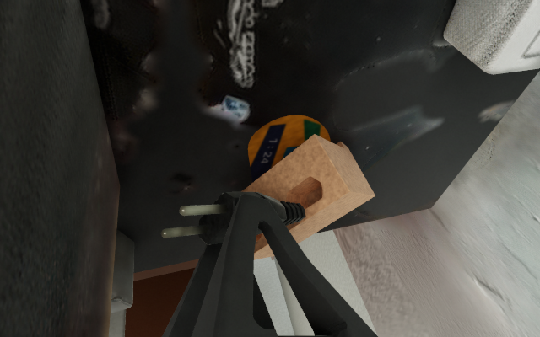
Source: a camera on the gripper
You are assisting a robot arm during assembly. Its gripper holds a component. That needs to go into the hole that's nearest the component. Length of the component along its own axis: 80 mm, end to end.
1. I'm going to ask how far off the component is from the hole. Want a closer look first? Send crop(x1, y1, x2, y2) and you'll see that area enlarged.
crop(140, 80, 360, 300)
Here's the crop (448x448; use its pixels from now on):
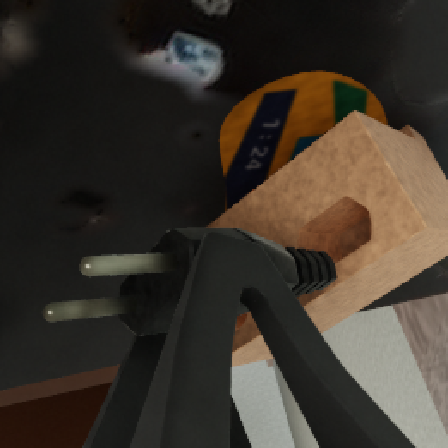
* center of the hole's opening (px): [333, 234]
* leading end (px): [322, 270]
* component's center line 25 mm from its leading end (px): [260, 275]
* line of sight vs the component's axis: 41°
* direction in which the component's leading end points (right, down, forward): [0.72, 0.05, 0.69]
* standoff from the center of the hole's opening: 0.16 cm
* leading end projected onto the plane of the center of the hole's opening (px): [325, 270]
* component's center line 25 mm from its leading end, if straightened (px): [276, 270]

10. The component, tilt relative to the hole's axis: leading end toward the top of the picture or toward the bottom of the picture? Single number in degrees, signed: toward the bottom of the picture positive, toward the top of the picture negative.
-4

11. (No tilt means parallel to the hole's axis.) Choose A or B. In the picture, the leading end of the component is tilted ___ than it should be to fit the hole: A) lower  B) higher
B

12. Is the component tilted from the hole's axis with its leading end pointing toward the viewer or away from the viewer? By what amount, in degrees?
12° toward

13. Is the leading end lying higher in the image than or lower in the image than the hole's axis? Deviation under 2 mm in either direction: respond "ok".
lower

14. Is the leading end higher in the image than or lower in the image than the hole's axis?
lower

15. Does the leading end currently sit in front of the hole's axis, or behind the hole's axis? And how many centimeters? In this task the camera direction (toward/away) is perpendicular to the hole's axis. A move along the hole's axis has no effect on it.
0.21 cm behind
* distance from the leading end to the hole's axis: 1.07 cm
